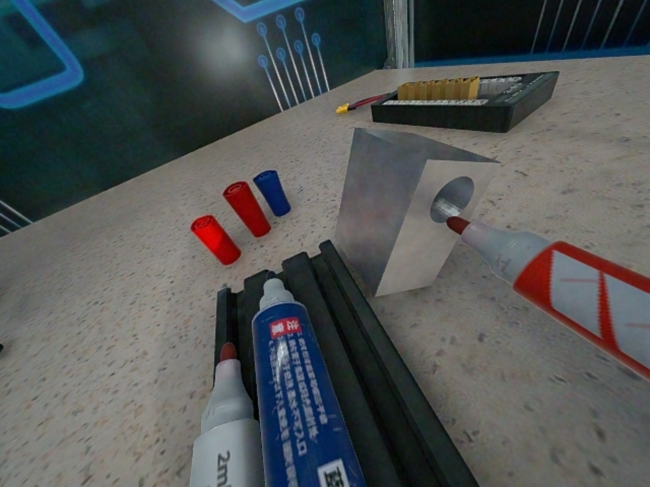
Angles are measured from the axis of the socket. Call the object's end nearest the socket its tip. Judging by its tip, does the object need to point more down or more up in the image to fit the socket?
up

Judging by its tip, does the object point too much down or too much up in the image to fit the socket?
down

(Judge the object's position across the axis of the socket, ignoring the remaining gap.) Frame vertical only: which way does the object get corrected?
Toward the top

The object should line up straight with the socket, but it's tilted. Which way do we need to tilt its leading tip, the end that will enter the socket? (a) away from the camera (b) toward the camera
a

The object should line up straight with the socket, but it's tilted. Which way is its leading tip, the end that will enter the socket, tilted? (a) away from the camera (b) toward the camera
b

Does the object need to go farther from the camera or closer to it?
Closer to the camera, by 2 mm.

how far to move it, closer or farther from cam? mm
closer, 2 mm

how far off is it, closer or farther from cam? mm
farther, 2 mm
